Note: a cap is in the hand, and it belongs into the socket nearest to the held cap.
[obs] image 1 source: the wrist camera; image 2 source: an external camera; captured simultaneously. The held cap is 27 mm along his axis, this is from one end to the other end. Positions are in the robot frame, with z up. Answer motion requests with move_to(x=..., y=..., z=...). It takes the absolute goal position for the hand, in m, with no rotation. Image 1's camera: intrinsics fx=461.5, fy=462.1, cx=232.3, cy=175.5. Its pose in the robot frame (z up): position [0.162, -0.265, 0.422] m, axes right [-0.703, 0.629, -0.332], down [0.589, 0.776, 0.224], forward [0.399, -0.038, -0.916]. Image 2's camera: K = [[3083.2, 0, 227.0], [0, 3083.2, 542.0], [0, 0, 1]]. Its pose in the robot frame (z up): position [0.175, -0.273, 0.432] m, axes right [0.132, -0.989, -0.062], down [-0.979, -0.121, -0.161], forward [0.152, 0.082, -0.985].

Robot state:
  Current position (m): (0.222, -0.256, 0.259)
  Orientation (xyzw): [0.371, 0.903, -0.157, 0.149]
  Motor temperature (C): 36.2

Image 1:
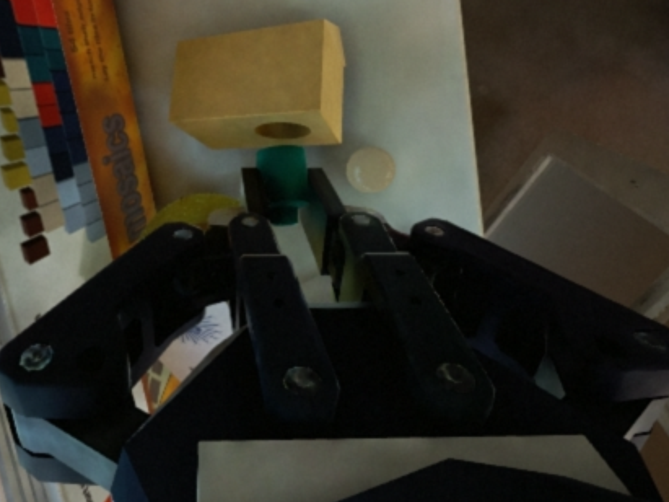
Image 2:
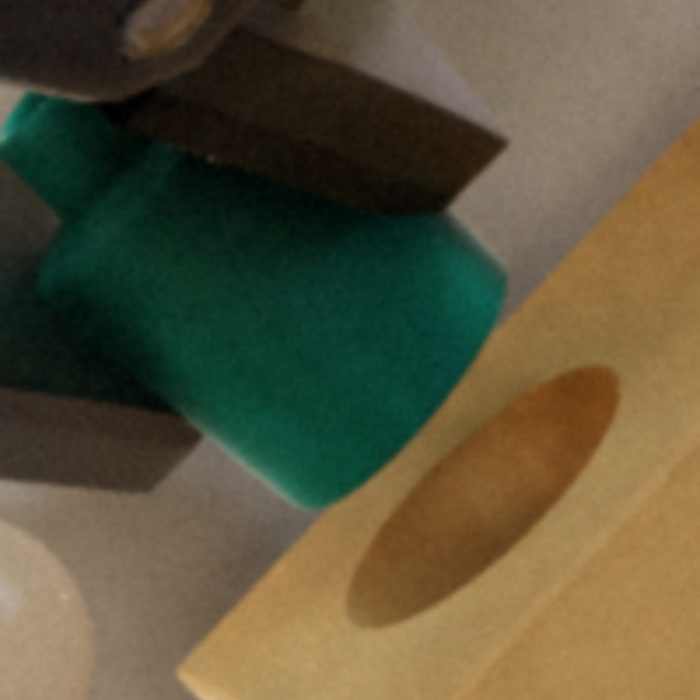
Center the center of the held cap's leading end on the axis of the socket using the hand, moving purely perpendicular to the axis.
move_to(x=0.219, y=-0.257, z=0.264)
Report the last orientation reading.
[0.371, 0.903, -0.157, 0.149]
